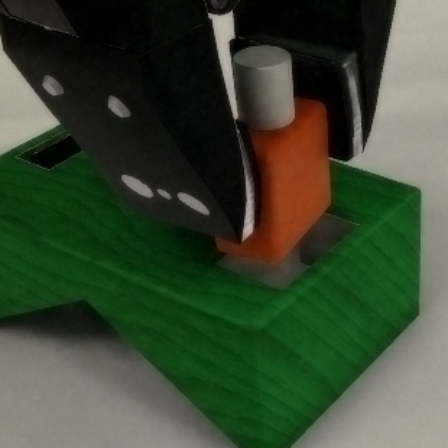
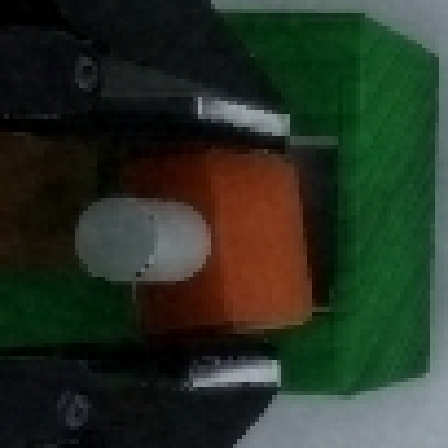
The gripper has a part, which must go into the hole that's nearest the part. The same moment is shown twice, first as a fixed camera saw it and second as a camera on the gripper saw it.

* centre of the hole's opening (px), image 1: (289, 240)
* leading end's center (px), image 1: (275, 231)
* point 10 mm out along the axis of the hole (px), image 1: (286, 197)
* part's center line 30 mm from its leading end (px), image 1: (264, 88)
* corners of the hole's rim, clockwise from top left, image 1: (212, 260), (295, 198), (361, 221), (281, 288)
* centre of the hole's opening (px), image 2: (279, 222)
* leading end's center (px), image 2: (263, 245)
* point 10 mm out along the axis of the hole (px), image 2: (246, 220)
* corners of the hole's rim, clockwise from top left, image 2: (227, 131), (337, 134), (331, 314), (221, 310)
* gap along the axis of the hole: 4.1 mm
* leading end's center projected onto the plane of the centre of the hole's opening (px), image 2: (276, 246)
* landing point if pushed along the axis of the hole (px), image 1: (277, 248)
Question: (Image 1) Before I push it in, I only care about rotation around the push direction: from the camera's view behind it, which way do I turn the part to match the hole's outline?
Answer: Clockwise
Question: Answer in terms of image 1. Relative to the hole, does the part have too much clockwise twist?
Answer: No.
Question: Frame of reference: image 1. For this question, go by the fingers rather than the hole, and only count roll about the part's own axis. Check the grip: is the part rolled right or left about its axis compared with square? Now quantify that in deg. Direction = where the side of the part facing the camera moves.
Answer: right, 10°
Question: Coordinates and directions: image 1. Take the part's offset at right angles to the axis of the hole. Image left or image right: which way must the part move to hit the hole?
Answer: Image right
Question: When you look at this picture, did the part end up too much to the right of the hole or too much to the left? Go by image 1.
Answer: left
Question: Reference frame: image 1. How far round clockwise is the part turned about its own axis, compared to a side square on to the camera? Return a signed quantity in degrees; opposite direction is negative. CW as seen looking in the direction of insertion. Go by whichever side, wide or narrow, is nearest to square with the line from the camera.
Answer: 30
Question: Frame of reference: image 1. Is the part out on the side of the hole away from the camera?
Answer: No
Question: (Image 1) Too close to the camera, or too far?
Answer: Too close.
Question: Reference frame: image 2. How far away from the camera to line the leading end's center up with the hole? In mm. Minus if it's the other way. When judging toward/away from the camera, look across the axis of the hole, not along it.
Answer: -0.2
